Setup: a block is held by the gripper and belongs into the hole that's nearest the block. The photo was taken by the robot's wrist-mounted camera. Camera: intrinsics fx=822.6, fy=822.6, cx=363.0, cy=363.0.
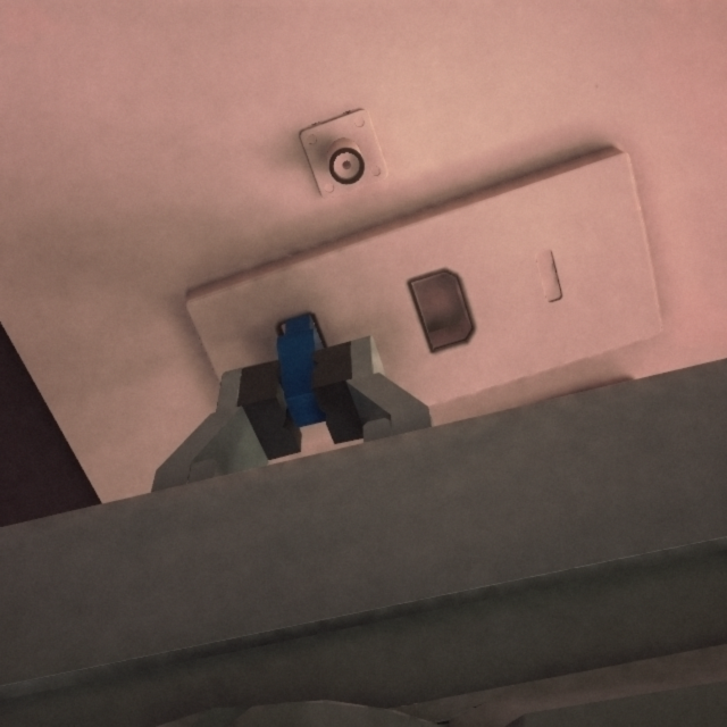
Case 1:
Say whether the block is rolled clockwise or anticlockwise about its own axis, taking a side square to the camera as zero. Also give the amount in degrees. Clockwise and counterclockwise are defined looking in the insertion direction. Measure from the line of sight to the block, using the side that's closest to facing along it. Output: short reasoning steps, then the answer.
Across its leading end, its midline runs from (297, 346) to (320, 340)
Square to the camera, that would run from (296, 343) to (321, 343)
So it's rolled about 20° anticlockwise
So: Anticlockwise, 20°
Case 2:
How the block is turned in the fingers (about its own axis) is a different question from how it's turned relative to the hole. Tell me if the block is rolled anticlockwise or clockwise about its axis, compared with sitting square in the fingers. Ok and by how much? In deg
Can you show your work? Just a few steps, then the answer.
Across its leading end, its midline runs from (297, 346) to (320, 340)
Square in the fingers, that would run from (297, 346) to (321, 340)
So it's rolled about 1° anticlockwise
So: Anticlockwise, 1°
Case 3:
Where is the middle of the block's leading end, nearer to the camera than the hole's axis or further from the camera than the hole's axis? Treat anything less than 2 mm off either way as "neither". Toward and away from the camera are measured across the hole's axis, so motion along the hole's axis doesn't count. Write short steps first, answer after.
Leading end at (309, 343), hole at (308, 354)
Gap along the axis ≈ 2.7 mm
Pushed straight in, it lands at (309, 339)
Its miss has a component of 14.4 px nearer to the camera
Scale that way ≈ 3.5 px/mm
Offset = 14.4 / 3.5 = 4.1 mm
So: Nearer
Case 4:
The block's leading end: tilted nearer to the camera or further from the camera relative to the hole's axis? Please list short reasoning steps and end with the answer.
If it were straight, the block would be seen about 23° from end-on
It's seen about 36° from end-on
Its back end leans 36 - 23 = 13° further from the camera, so its leading end points nearer to the camera
So: Nearer
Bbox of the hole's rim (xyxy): [279, 315, 336, 391]
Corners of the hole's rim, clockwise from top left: (279, 325), (311, 315), (336, 381), (306, 391)
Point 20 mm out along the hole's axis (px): (308, 387)
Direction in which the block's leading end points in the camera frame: [-0.04, -0.61, 0.79]
